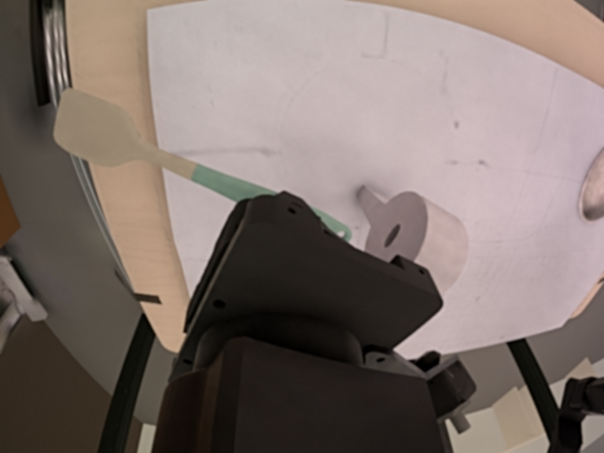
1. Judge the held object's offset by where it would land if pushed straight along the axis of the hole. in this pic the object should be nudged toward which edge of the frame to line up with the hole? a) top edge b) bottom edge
a
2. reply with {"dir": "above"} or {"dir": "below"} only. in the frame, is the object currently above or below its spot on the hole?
{"dir": "below"}
